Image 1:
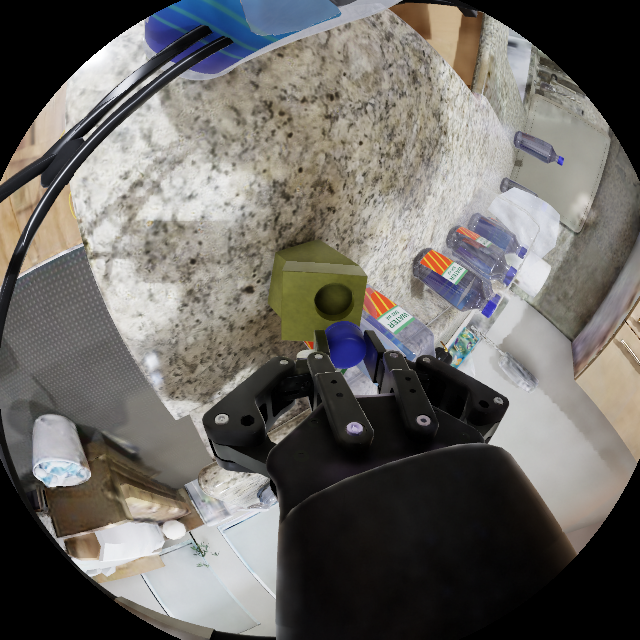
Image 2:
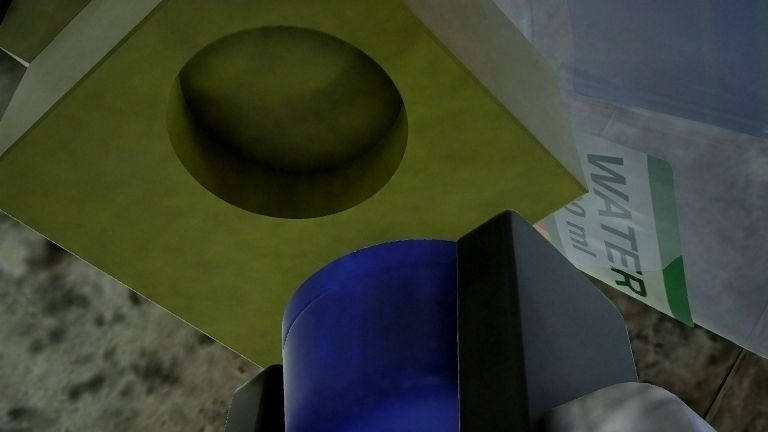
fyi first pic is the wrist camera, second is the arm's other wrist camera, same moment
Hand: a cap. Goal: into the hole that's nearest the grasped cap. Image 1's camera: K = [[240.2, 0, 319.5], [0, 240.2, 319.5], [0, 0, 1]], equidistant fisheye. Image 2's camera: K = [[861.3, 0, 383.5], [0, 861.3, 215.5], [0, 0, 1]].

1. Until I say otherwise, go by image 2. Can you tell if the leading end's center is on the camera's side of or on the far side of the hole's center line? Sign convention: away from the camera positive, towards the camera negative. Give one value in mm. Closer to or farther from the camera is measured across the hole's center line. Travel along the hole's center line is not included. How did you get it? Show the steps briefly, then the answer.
Image 2: leading end at (409, 323), hole at (288, 131)
Image 1: leading end at (342, 338), hole at (334, 302)
Let g be the gap along the axis, d the offset away from image 2's camera, and s the offset to the right in image 2
s ≈ 16.1 mm
In image 2 it looks 21.4 mm out along the axis: 0.61 g + 0.79 d - 0.09 s = 21.4
In image 1 it looks -0.1 mm across the axis (right is positive): -0.88 d + 0.47 s = -0.1
Solving: g = 26.2 mm, d = 8.7 mm
=> +8.7
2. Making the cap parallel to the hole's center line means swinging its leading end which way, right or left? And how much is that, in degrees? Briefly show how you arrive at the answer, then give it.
Leading end at (409, 323)
10 mm back along its center line: (419, 393)
If it were straight, that would be at (413, 392)
The difference has a component of 6.6 px right
At about 8.81 px/mm, that's 6.6 / 8.81 = 0.7 mm
Its back end leans asin(0.7 / 10) = 4° that way, so its leading end points left
=> right, 4°
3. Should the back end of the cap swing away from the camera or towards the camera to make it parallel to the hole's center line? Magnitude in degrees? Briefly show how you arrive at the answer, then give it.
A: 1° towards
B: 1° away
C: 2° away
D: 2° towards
Leading end at (409, 323)
10 mm back along its center line: (419, 393)
If it were straight, that would be at (413, 392)
The difference has a component of 1.7 px away from the camera
At about 5.25 px/mm, that's 1.7 / 5.25 = 0.3 mm
Its back end leans asin(0.3 / 10) = 2° that way, so its leading end points towards the camera
=> D
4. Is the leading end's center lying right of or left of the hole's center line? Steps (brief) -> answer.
Leading end at (409, 323), hole at (288, 131)
Gap along the axis ≈ 26.1 mm
Pushed straight in, it lands at (402, 182)
Its miss has a component of 115.3 px right
Scale that way ≈ 7.16 px/mm
Offset = 115.3 / 7.16 = 16.1 mm
=> right
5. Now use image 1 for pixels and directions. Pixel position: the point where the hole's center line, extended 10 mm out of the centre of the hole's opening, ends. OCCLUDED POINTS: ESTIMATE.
(335, 307)
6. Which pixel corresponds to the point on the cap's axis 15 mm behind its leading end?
(345, 351)
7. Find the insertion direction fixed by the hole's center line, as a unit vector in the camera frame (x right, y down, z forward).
[-0.03, -0.45, 0.89]
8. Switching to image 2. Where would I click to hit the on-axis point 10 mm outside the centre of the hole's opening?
(283, 179)
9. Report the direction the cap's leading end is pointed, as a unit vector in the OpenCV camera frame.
[-0.09, -0.71, 0.70]
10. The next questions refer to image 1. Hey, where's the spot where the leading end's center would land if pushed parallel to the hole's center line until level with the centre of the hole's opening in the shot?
(338, 322)
